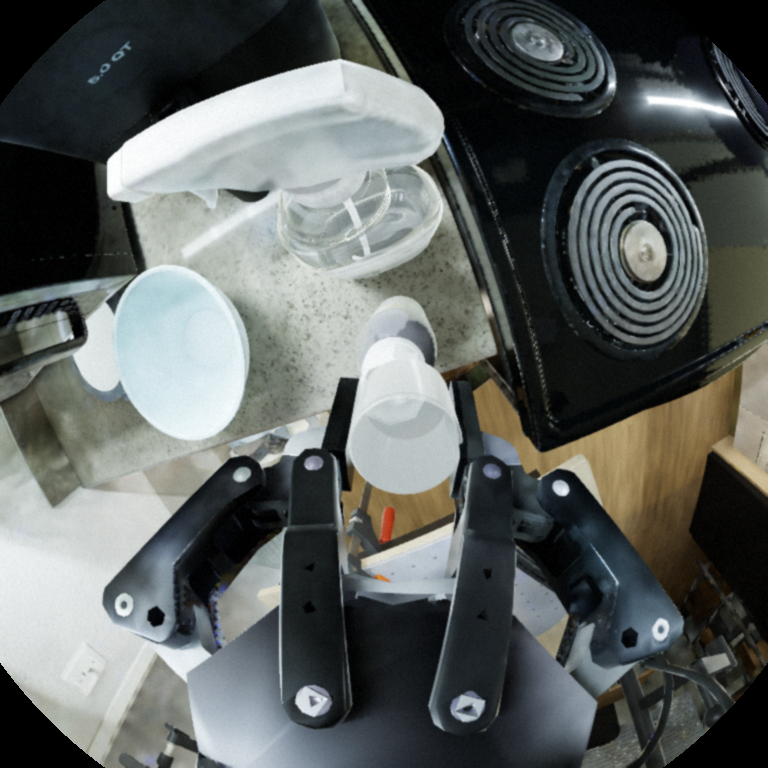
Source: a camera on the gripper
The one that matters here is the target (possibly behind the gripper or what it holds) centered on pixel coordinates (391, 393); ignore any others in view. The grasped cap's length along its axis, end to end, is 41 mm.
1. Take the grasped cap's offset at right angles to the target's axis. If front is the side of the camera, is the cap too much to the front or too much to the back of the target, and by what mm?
Too much to the back, 1.5 mm.

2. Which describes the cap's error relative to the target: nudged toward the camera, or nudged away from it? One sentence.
It's nudged away from the camera.

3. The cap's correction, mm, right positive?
-6.0 mm

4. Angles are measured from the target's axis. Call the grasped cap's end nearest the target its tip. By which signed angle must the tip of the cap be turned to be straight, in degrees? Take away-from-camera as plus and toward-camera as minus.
-3.2°

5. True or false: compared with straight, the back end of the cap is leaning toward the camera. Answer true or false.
true

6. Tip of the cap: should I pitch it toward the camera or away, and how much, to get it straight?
Toward, 3.2°
